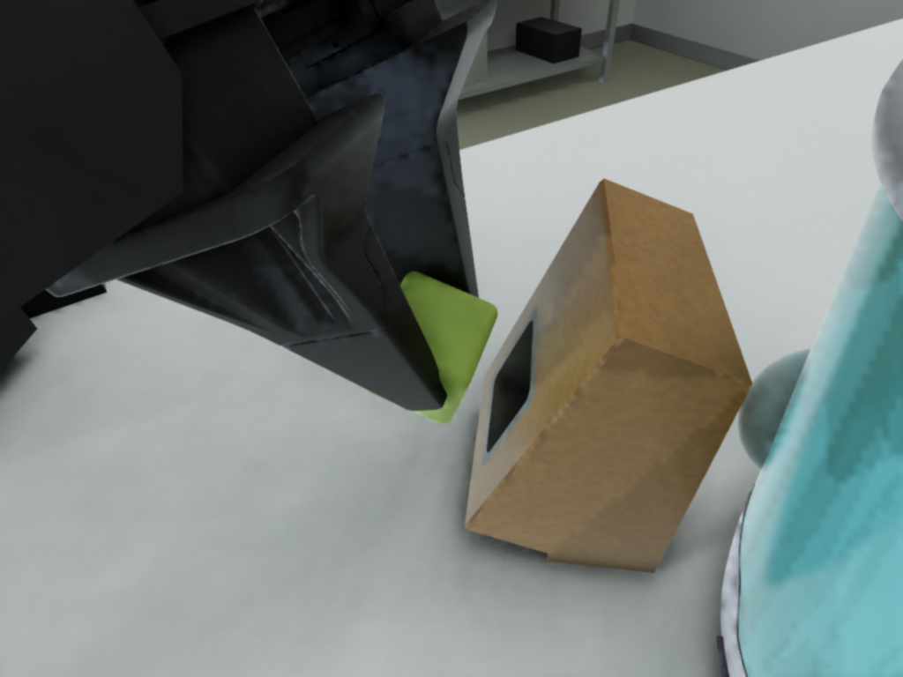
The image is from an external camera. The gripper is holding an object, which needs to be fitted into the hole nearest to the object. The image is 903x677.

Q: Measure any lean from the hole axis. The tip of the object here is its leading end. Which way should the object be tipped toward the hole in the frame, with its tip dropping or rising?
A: rising
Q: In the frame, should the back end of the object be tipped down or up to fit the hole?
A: down
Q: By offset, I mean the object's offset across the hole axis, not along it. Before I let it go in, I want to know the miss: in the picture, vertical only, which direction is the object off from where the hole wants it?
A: Up
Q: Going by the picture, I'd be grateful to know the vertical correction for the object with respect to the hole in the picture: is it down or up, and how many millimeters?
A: Down, 1.4 mm
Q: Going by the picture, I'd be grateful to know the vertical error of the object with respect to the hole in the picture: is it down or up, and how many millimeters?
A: Up, 1.4 mm
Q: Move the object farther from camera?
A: No
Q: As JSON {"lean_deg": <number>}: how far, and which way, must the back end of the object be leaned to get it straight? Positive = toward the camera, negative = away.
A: {"lean_deg": 9.2}
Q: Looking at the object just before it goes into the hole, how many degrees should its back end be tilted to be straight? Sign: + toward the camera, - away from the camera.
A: +9.2°
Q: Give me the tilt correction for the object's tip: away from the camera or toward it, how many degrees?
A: Away from the camera, 9.2°
